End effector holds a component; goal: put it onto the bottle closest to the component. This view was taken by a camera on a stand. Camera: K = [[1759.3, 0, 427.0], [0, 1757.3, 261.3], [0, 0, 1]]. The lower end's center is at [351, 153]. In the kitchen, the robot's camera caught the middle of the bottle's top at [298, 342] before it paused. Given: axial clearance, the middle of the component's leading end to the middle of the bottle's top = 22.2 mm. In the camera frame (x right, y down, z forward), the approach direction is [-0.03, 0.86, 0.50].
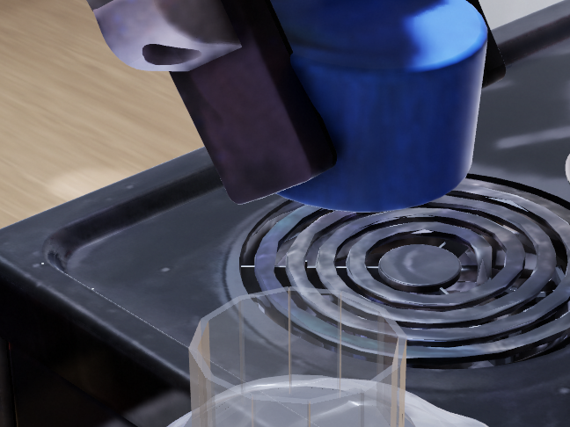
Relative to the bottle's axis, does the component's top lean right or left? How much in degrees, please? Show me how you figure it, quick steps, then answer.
Lower end at [351, 153]
20 mm back along its center line: [359, 49]
If it were straight, that would be at [352, 47]
The difference has a component of 7.0 px right
At about 5.94 px/mm, that's 7.0 / 5.94 = 1.2 mm
Its top leans asin(1.2 / 20) = 3° that way, so its lower end points left
Final answer: 3° right
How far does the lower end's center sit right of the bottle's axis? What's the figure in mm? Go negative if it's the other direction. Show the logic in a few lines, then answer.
Lower end at [351, 153], bottle at [298, 342]
Gap along the axis ≈ 22.2 mm
Pushed straight on, it lands at [350, 263]
Its miss has a component of 51.2 px right
Scale that way ≈ 5.76 px/mm
Offset = 51.2 / 5.76 = 8.9 mm
Final answer: +8.9
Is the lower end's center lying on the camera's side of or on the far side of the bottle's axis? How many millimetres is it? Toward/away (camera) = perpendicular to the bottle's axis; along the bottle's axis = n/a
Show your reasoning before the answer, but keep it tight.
Lower end at [351, 153], bottle at [298, 342]
Gap along the axis ≈ 22.2 mm
Pushed straight on, it lands at [350, 263]
Its miss has a component of 78.4 px away from the camera
Scale that way ≈ 3.0 px/mm
Offset = 78.4 / 3.0 = 26.1 mm
Final answer: 26.1 mm to the far side
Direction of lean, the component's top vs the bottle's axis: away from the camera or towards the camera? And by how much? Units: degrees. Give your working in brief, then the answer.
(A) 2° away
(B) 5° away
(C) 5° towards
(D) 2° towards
Lower end at [351, 153]
20 mm back along its center line: [359, 49]
If it were straight, that would be at [352, 47]
The difference has a component of 1.9 px towards the camera
At about 2.36 px/mm, that's 1.9 / 2.36 = 0.8 mm
Its top leans asin(0.8 / 20) = 2° that way, so its lower end points away from the camera
Final answer: D
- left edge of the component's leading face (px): [230, 146]
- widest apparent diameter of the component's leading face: 241 px
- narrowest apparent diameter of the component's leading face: 116 px
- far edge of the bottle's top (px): [300, 286]
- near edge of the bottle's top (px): [297, 404]
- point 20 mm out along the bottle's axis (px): [298, 238]
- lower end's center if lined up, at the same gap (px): [298, 226]
